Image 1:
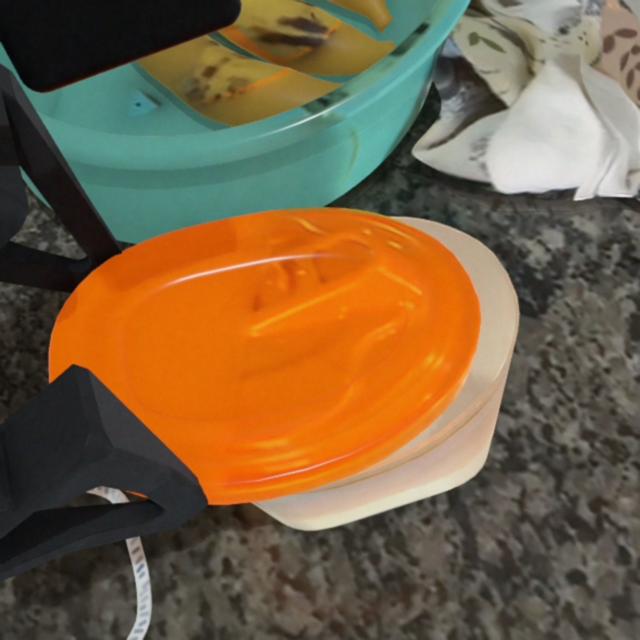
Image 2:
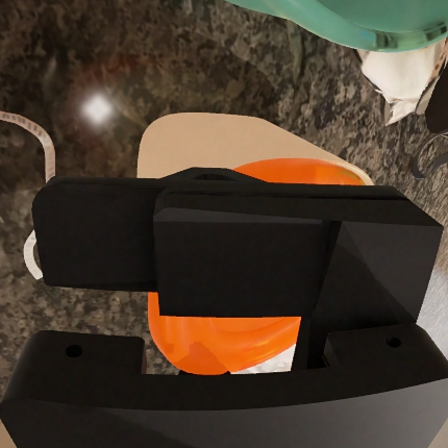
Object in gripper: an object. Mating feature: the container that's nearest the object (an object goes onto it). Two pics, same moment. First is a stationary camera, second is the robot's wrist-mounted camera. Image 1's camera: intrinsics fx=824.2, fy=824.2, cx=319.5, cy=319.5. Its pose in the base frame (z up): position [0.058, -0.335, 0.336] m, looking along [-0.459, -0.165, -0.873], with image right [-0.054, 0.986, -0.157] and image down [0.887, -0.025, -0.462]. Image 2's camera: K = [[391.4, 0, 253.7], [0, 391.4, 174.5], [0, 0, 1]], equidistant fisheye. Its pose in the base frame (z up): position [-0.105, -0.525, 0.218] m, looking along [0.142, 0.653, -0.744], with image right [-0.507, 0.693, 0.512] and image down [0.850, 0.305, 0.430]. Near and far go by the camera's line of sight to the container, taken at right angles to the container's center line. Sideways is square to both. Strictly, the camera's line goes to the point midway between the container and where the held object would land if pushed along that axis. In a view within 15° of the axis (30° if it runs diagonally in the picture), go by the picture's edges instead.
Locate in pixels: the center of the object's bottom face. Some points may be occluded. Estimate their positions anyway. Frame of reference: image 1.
(270, 346)
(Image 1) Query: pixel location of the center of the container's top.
(334, 340)
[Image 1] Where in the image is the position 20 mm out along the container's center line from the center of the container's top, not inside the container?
(325, 311)
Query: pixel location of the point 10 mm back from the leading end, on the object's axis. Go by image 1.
(267, 327)
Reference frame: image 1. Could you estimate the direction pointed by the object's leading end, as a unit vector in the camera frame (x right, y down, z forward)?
[0.05, 0.61, 0.79]
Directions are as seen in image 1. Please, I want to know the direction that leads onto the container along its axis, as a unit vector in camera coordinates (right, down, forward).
[0.16, 0.46, 0.87]
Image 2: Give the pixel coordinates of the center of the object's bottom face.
(277, 265)
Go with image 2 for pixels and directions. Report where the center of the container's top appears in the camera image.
(294, 240)
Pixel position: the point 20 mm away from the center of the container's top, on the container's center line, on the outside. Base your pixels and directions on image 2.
(319, 263)
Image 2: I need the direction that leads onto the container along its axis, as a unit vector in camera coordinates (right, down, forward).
[-0.51, -0.43, 0.74]
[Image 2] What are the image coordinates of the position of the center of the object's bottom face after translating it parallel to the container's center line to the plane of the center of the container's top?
(261, 248)
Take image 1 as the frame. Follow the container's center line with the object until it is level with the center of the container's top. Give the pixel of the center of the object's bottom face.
(279, 365)
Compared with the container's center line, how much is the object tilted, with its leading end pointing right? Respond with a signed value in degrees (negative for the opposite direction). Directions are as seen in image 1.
-9
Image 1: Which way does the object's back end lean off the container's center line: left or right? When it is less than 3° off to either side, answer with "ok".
right
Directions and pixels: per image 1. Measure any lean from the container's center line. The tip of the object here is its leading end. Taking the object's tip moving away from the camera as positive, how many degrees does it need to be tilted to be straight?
7°
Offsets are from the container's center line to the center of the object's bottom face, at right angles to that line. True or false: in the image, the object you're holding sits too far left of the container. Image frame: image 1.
True
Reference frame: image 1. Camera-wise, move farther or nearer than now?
Farther
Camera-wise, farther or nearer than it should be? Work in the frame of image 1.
Nearer
